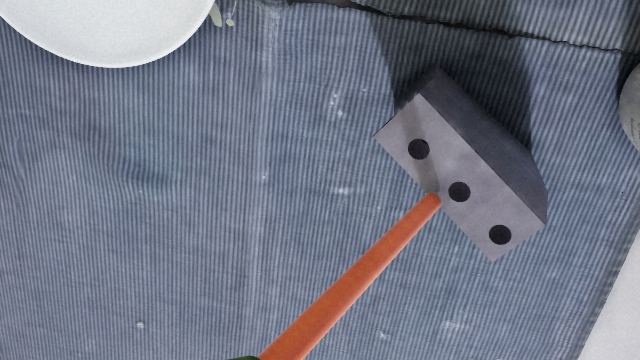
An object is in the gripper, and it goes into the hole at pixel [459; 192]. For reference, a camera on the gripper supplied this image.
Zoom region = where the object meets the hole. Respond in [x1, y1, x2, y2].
[390, 130, 500, 240]
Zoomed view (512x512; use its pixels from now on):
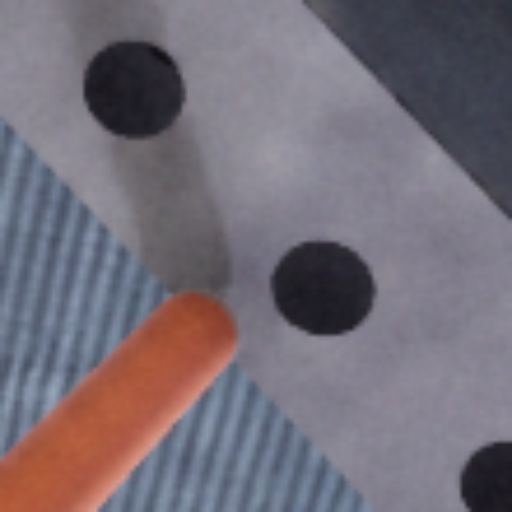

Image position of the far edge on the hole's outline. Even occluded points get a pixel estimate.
[302, 331]

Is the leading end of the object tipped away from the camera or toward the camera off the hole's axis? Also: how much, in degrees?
Away, 2°

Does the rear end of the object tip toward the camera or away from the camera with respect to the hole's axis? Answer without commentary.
Toward

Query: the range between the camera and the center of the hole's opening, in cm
27.2 cm

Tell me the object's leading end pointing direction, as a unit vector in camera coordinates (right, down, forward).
[0.43, -0.25, 0.87]

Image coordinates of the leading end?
[199, 328]

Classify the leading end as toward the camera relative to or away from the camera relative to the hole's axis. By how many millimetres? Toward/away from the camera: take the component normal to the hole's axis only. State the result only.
Away, 7.8 mm

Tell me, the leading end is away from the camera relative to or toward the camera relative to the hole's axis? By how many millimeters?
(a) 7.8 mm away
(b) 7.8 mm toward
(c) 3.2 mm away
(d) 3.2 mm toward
a

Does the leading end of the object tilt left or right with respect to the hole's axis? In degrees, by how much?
Right, 6°

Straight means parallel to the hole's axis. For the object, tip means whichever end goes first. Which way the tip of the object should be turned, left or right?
It should be turned to the left.

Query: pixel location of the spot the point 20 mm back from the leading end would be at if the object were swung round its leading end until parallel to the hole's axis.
[157, 409]

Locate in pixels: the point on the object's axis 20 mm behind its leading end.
[139, 390]

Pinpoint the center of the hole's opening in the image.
[322, 288]

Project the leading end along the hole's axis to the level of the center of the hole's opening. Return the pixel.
[205, 317]
